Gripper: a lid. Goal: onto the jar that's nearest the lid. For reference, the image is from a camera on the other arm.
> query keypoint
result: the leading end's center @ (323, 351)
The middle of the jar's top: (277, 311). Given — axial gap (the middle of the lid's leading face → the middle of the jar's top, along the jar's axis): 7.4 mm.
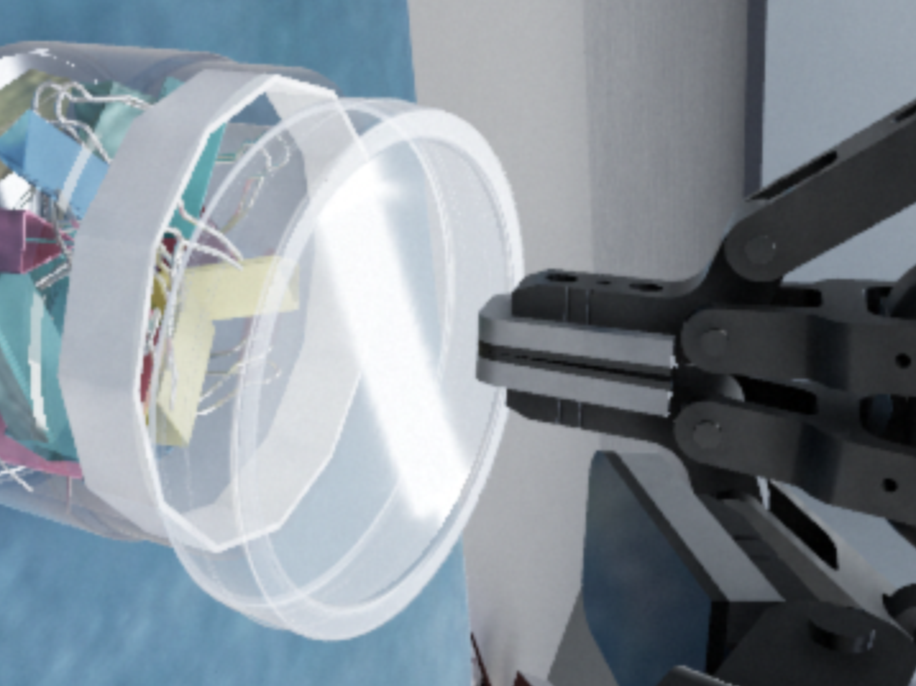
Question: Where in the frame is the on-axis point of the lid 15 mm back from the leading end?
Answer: (387, 368)

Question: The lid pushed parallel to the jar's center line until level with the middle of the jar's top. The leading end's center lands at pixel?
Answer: (291, 345)

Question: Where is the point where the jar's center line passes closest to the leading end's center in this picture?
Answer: (310, 317)

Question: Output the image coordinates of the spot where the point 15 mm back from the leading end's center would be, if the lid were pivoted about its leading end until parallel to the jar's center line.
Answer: (392, 365)

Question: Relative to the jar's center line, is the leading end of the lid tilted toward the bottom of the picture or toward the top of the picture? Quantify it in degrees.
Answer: up, 3°

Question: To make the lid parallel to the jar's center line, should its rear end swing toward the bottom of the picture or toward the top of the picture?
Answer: up

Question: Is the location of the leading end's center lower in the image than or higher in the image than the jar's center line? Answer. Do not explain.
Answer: lower

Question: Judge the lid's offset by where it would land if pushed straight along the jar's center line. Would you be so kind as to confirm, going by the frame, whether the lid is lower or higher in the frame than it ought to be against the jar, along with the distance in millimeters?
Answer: Lower, 6.0 mm

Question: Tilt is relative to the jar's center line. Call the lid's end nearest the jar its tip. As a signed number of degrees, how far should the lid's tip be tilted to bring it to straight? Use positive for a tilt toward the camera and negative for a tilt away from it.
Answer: +7°

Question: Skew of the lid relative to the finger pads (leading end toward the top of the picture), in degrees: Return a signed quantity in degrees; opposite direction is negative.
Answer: 0

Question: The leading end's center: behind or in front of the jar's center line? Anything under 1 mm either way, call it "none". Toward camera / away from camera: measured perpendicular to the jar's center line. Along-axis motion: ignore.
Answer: behind

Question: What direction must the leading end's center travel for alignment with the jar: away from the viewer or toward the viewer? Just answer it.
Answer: toward
